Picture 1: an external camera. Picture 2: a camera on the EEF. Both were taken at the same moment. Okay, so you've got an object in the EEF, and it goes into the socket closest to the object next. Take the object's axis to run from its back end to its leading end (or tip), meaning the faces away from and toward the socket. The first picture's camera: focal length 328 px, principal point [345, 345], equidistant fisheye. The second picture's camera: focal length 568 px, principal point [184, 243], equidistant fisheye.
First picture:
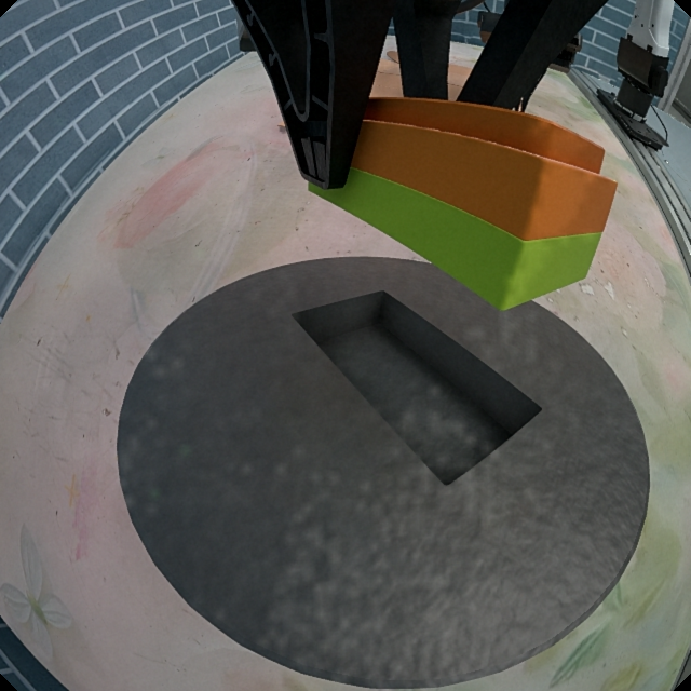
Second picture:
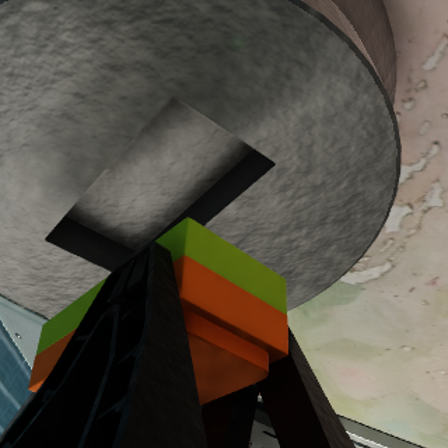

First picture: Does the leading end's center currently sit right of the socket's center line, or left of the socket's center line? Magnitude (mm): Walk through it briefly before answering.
Leading end at [430, 219], socket at [406, 357]
Gap along the axis ≈ 36.3 mm
Pushed straight in, it lands at [408, 353]
Its miss has a component of 1.4 px right
Scale that way ≈ 3.74 px/mm
Offset = 1.4 / 3.74 = 0.4 mm
So: right, 0.4 mm
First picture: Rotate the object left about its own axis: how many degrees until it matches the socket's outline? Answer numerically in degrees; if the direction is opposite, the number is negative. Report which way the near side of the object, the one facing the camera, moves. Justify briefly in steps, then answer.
Across its leading end, its midline runs from [371, 226] to [475, 216]
Matched to the socket, that would run from [373, 227] to [473, 215]
So it's rolled about 2° left
So: -2
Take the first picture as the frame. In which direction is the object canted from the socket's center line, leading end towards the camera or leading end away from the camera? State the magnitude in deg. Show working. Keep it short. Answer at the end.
If it were straight, the object would be seen about 77° from end-on
It's seen about 73° from end-on
Its back end leans 77 - 73 = 4° towards the camera, so its leading end points away from the camera
So: away, 4 degrees
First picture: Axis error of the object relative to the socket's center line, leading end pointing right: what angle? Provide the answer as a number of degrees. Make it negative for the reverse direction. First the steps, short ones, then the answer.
Leading end at [430, 219]
20 mm back along its center line: [443, 129]
If it were straight, that would be at [441, 128]
The difference has a component of 2.1 px right
At about 5.04 px/mm, that's 2.1 / 5.04 = 0.4 mm
Its back end leans asin(0.4 / 20) = 1° that way, so its leading end points left
So: -1
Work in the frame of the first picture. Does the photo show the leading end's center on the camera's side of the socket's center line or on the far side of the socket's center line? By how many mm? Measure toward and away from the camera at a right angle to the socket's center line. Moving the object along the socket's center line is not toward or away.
far side, 1.8 mm
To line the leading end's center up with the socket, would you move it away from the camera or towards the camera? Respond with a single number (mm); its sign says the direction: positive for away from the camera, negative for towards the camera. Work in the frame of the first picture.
-1.8
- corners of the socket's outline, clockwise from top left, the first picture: [290, 314], [383, 290], [543, 409], [445, 486]
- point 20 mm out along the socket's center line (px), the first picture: [418, 289]
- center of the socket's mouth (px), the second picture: [151, 204]
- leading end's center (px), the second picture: [152, 305]
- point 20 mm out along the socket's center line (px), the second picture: [148, 256]
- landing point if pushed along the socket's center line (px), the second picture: [157, 204]
